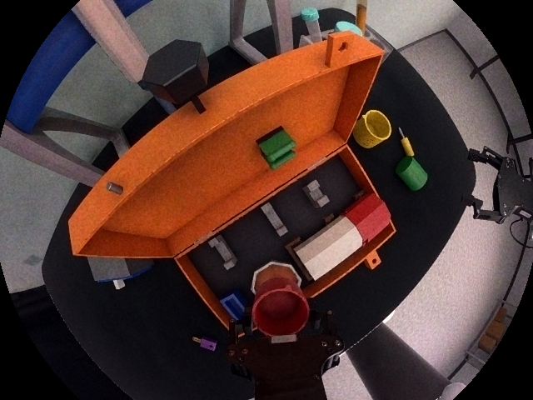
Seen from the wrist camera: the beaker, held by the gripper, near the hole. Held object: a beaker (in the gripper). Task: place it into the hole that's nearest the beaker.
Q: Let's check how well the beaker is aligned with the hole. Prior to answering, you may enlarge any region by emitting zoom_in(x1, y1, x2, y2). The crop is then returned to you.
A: zoom_in(230, 250, 330, 350)
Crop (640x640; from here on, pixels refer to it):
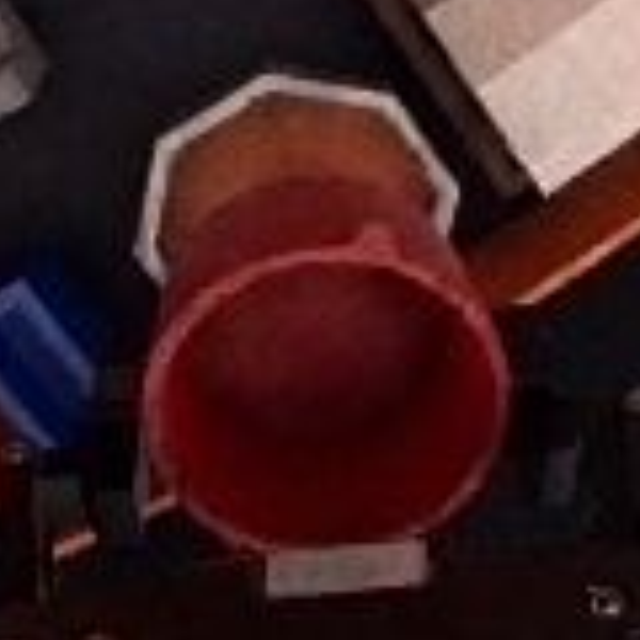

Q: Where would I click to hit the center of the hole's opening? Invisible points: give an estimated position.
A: (297, 226)

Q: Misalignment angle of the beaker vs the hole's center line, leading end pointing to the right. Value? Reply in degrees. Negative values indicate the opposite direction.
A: 1

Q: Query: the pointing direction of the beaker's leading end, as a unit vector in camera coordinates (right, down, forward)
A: [0.02, 0.14, 0.99]

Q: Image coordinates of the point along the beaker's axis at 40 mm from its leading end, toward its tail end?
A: (326, 407)

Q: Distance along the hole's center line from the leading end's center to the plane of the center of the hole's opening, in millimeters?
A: Unclear at this size: roughly 25 to 53 mm. A closer look would help.

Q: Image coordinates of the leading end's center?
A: (314, 314)

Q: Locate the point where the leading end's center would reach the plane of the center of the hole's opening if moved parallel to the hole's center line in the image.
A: (300, 227)

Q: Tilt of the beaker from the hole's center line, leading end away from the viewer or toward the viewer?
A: Away

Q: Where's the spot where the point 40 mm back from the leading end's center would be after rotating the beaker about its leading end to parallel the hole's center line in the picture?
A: (332, 428)
